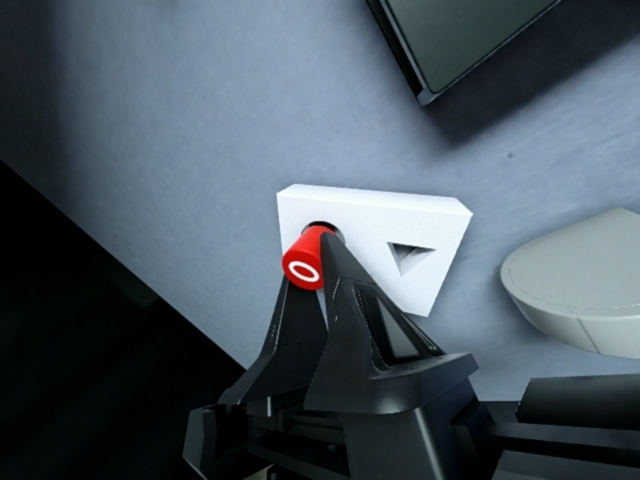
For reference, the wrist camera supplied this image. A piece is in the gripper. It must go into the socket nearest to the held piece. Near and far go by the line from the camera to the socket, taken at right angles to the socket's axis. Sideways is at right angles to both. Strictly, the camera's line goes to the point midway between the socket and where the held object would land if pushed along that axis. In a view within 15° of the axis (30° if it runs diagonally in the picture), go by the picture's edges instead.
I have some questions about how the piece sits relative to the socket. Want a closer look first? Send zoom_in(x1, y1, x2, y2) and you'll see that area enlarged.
zoom_in(260, 200, 360, 300)
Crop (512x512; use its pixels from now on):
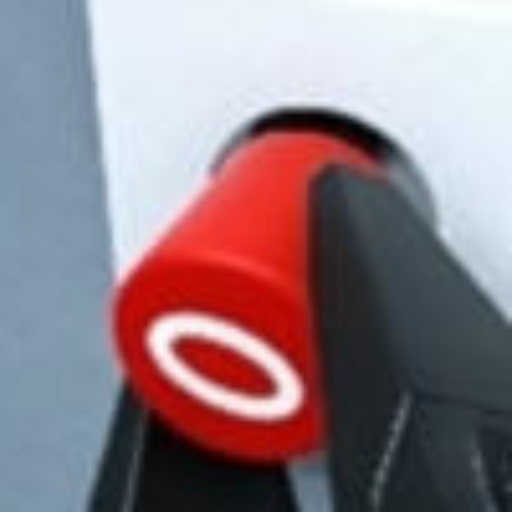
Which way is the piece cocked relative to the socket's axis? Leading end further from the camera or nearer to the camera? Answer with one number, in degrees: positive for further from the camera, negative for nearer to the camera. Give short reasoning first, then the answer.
If it were straight, the piece would be seen about 34° from end-on
It's seen about 38° from end-on
Its tail end leans 38 - 34 = 4° further from the camera, so its leading end points nearer to the camera
So: -4
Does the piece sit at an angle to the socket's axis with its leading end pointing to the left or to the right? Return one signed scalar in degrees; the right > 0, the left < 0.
2
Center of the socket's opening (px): (319, 217)
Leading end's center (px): (315, 227)
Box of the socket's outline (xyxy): [207, 105, 439, 317]
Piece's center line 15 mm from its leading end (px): (271, 294)
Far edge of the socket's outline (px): (271, 298)
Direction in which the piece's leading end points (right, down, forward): [0.35, -0.50, 0.79]
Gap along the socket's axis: 3.0 mm
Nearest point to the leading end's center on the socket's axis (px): (312, 228)
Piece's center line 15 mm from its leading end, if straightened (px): (278, 290)
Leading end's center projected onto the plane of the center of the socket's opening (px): (321, 216)
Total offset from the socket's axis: 0.4 mm
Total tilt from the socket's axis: 4°
